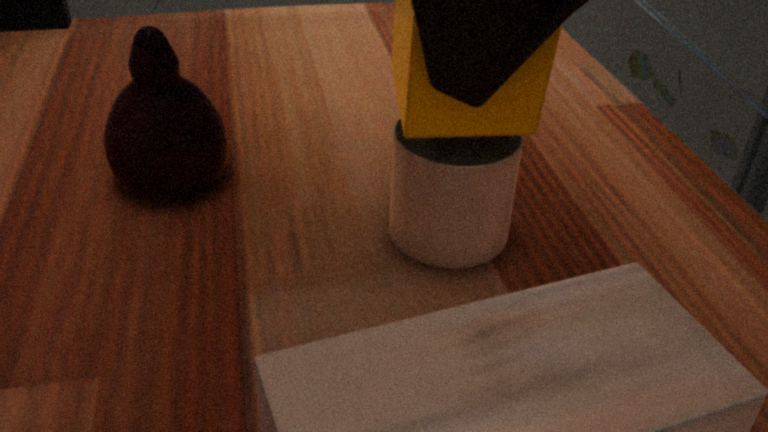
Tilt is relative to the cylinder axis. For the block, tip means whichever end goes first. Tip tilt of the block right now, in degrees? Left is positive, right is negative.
+2°
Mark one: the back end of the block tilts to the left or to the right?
right
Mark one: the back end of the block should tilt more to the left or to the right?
left
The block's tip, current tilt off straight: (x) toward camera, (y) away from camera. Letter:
y
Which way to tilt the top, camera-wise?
Away from the camera.
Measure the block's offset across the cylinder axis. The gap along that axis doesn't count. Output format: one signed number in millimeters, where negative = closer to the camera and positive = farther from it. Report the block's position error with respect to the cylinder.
2.3
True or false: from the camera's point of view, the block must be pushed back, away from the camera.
False
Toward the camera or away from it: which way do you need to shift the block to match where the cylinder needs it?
Toward
